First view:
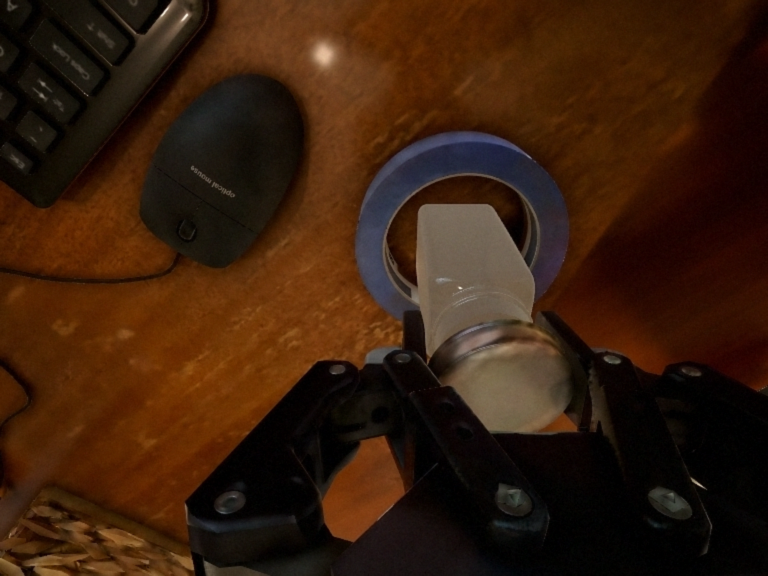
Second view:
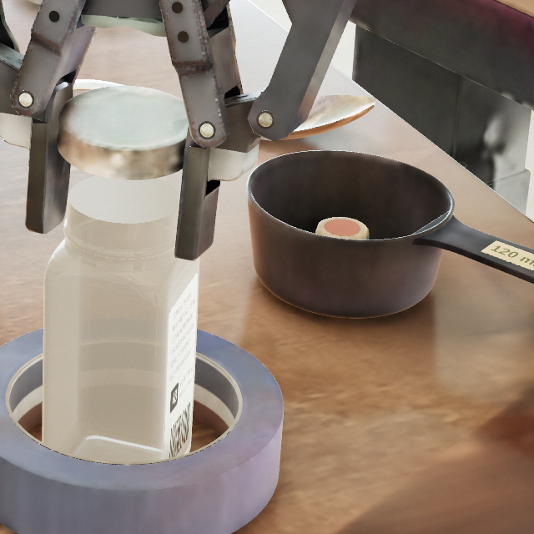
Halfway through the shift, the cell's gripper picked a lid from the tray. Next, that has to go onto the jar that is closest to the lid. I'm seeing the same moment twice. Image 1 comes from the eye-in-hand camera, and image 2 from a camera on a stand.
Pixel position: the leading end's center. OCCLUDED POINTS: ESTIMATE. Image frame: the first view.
(494, 372)
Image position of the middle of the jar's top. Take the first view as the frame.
(487, 354)
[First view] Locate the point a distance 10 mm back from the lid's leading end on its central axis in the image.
(501, 396)
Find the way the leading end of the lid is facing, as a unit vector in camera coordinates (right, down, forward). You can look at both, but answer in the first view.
[-0.01, -0.56, 0.83]
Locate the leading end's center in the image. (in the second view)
(127, 146)
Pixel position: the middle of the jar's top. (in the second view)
(124, 196)
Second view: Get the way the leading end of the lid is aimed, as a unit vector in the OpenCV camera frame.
[-0.07, 0.84, 0.53]
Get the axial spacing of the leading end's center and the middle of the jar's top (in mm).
16 mm
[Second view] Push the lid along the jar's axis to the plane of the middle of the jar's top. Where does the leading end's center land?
(126, 189)
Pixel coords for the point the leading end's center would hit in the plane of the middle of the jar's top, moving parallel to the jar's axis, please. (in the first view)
(485, 343)
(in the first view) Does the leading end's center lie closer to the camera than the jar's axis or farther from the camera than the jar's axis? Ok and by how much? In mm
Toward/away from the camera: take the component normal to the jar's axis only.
closer, 5 mm
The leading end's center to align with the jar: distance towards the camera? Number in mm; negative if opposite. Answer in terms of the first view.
-5
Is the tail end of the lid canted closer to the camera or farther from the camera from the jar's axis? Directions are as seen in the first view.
farther
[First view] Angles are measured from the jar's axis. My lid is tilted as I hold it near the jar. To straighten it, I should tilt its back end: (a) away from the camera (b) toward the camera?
b
